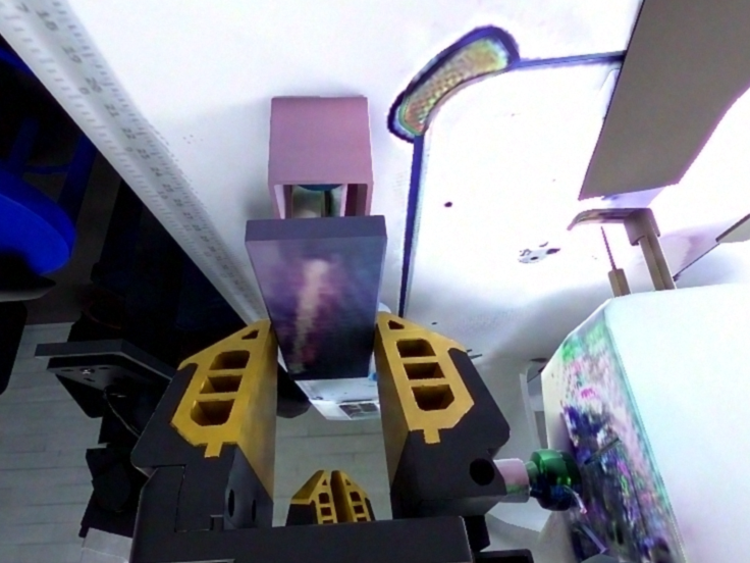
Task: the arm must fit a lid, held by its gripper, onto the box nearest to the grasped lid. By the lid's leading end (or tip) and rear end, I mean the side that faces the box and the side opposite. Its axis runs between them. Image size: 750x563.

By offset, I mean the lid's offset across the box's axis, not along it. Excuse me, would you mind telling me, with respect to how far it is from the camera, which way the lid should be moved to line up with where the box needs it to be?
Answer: Farther from the camera
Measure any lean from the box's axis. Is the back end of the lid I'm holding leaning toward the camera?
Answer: Yes.
